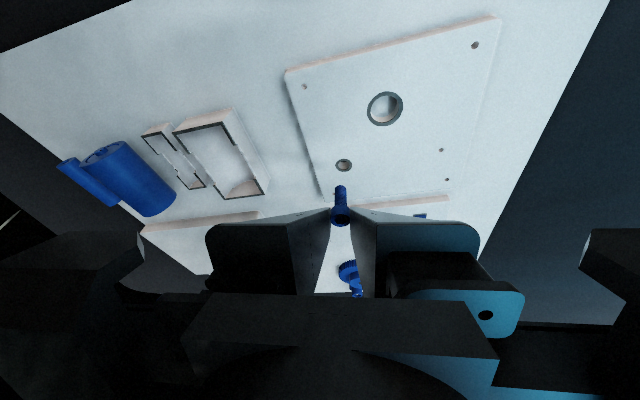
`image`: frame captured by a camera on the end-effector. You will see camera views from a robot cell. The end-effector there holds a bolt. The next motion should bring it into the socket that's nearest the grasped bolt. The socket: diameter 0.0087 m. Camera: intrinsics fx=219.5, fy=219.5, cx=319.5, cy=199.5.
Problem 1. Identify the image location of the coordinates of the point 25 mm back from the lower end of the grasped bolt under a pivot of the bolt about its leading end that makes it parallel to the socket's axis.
(340, 216)

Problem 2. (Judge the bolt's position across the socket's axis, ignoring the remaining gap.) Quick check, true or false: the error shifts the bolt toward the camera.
False

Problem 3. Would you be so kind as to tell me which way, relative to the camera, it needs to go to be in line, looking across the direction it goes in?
Toward the camera

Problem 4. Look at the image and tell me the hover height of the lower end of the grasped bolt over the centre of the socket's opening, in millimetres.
25 mm

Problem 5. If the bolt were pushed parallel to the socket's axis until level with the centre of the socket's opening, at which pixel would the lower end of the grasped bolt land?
(340, 167)

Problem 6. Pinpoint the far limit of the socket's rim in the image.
(343, 170)

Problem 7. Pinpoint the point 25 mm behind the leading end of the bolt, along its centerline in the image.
(340, 216)

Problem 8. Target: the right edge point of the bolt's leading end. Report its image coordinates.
(346, 189)

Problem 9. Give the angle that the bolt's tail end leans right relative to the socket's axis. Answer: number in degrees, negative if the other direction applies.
0.1

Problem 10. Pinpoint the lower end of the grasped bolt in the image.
(340, 189)

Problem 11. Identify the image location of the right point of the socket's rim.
(349, 165)

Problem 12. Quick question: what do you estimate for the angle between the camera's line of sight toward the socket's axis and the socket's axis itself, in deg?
36.9°

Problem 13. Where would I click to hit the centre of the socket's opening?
(343, 165)

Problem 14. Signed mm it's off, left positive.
2 mm

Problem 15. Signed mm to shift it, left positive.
-2 mm

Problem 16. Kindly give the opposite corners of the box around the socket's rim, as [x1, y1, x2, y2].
[338, 160, 349, 170]

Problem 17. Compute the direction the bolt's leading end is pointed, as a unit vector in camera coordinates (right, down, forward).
[0.07, -0.71, 0.70]

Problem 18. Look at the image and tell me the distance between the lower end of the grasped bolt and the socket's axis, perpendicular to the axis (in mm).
3 mm
